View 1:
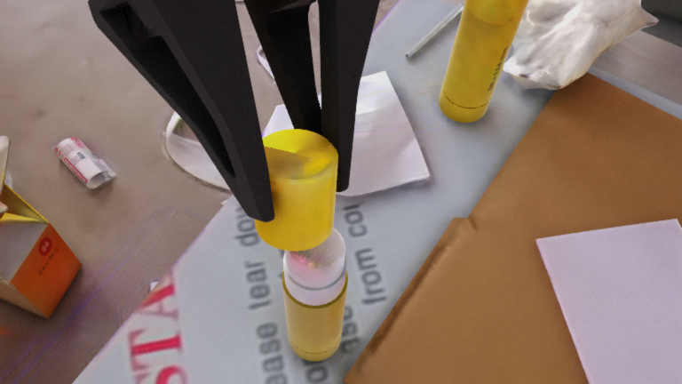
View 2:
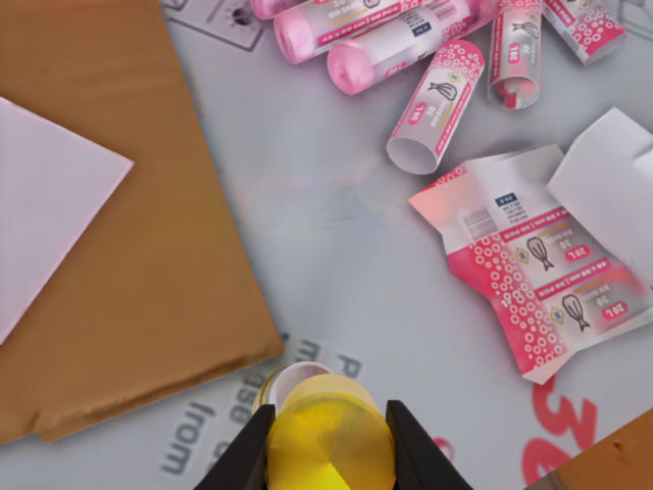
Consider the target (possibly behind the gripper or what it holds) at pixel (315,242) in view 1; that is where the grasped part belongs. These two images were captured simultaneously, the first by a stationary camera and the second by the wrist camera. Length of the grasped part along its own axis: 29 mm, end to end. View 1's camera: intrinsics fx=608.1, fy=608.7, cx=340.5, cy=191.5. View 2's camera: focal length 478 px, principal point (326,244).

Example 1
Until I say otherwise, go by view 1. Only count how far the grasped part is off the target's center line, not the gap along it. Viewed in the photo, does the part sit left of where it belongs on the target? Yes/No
Yes

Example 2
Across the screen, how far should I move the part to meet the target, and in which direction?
7 mm to the right

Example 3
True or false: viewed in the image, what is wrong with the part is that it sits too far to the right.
False

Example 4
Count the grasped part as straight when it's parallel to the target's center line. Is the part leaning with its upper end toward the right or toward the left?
Its upper end is leaning toward the right.

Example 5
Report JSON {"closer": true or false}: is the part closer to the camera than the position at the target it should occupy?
{"closer": false}

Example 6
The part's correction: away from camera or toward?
Toward the camera.

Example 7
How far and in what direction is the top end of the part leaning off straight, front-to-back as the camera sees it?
16° away from the camera

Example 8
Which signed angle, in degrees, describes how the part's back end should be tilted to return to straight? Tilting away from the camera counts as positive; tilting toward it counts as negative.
-16°
